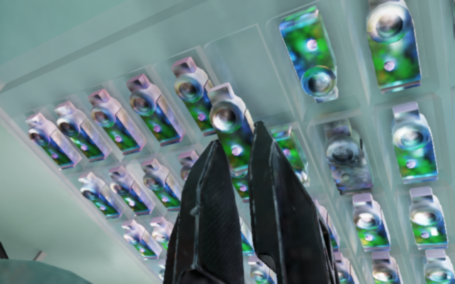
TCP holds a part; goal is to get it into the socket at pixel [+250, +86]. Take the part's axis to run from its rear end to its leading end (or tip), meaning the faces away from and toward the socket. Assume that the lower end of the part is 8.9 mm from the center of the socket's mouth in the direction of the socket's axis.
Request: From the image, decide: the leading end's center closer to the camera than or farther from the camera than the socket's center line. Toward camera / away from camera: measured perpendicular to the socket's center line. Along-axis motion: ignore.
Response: Farther
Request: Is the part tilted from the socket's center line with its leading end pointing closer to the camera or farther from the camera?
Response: Farther
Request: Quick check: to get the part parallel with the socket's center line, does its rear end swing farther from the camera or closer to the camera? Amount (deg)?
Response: Farther, 15°
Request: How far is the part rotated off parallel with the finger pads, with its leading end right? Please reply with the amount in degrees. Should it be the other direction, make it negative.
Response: 0
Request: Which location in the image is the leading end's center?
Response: (236, 125)
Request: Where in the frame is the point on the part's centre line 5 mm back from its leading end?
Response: (234, 130)
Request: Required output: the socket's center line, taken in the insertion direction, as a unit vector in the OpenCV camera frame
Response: [0.25, -0.62, 0.74]
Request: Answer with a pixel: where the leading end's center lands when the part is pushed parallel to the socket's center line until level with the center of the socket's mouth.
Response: (242, 111)
